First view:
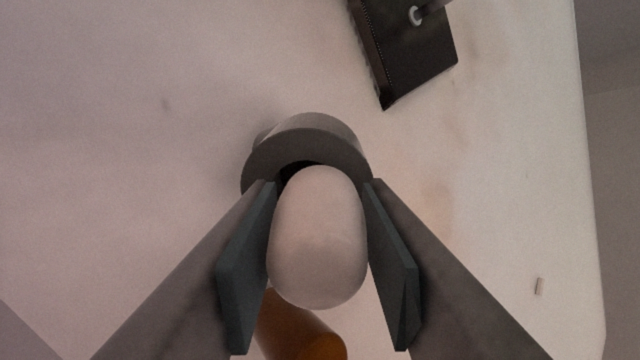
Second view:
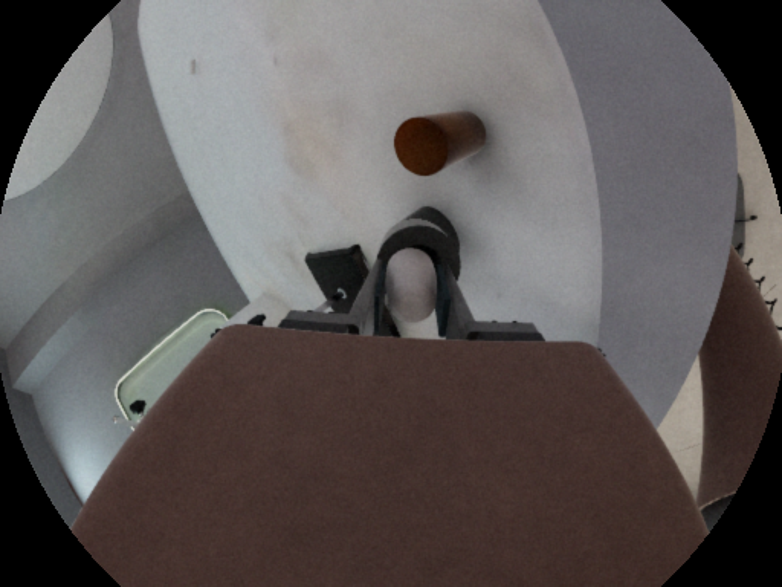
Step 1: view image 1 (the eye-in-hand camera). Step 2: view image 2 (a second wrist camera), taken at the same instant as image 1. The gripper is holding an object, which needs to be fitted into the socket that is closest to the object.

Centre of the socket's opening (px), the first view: [307, 195]
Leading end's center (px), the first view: [320, 200]
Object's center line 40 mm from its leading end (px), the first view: [316, 266]
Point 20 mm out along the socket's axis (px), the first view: [301, 223]
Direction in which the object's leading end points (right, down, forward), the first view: [0.02, -0.30, 0.95]
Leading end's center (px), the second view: [410, 269]
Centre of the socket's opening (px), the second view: [418, 268]
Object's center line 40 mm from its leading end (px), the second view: [412, 302]
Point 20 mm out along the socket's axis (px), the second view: [421, 278]
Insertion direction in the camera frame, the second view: [0.02, -0.38, 0.93]
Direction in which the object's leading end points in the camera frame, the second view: [0.04, -0.49, 0.87]
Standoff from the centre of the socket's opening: 4.3 mm
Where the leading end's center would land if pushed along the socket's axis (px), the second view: [410, 267]
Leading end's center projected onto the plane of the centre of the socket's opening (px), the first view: [320, 195]
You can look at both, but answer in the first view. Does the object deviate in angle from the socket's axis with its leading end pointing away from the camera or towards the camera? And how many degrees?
Away, 7°
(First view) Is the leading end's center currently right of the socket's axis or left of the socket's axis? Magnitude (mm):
Right, 5.6 mm
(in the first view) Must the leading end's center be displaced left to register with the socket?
Yes
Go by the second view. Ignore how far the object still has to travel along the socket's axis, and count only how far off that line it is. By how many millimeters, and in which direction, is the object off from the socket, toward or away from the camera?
1.5 mm toward the camera
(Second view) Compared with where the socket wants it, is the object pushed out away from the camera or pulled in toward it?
Pulled in
